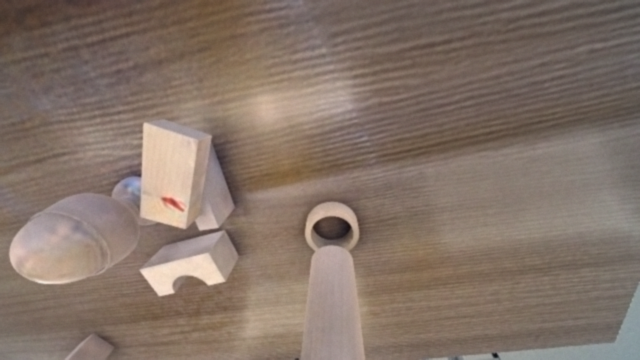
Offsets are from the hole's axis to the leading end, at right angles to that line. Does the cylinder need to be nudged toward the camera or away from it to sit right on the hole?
Toward it
